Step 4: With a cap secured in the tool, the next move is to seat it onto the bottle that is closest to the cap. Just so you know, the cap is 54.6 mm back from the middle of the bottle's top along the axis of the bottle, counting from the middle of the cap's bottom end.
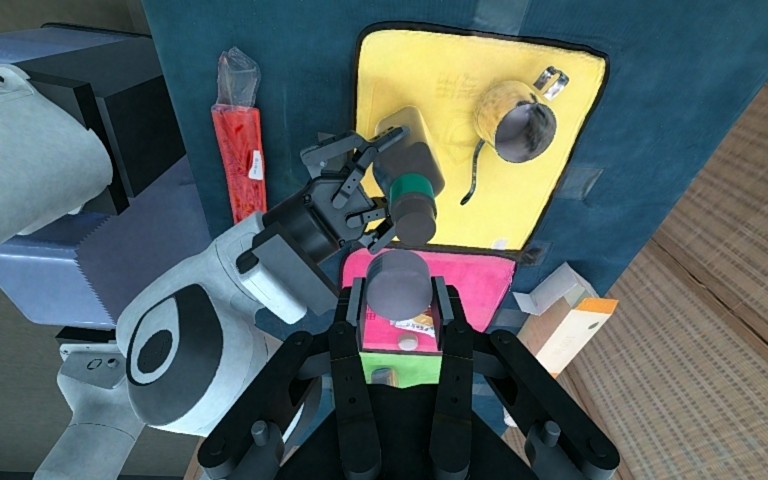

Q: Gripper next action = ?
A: Swing the cap's rear end 7° to the far side, pivoting on its leading end. Shift the cap 15 mm right and 7 mm to the far side. Then guide it straight on.
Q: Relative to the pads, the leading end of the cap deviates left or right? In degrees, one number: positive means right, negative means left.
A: 0
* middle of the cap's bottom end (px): (397, 275)
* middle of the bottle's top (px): (415, 229)
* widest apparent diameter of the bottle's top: 42 px
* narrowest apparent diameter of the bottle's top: 33 px
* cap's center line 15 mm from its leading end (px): (398, 291)
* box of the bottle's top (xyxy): [394, 212, 436, 246]
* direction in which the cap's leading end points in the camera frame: [0.01, -0.51, 0.86]
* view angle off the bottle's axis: 37°
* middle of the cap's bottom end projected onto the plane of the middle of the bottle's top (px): (394, 224)
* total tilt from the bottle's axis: 7°
